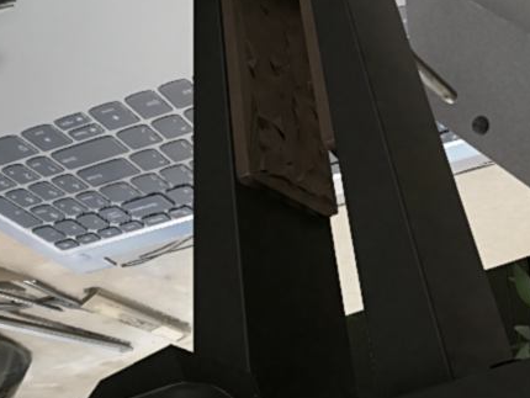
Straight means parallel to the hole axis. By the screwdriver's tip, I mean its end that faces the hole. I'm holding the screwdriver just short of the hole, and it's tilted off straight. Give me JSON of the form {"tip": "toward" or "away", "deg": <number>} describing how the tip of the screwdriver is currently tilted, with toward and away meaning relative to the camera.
{"tip": "away", "deg": 3}
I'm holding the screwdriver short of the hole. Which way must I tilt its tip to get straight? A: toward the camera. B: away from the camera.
A
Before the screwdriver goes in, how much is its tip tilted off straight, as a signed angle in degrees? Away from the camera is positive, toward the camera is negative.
+3°
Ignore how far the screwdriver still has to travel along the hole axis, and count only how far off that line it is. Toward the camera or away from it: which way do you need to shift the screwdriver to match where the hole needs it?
Away
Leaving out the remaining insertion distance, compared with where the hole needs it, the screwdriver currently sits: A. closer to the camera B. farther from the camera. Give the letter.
A
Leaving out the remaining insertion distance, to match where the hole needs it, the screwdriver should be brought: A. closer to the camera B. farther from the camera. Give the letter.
B
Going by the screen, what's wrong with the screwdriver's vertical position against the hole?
It's high
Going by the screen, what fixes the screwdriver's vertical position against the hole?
Bring it lower
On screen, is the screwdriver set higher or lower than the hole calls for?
higher
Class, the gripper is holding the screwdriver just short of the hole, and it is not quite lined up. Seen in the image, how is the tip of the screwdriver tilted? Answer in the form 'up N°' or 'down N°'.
down 9°
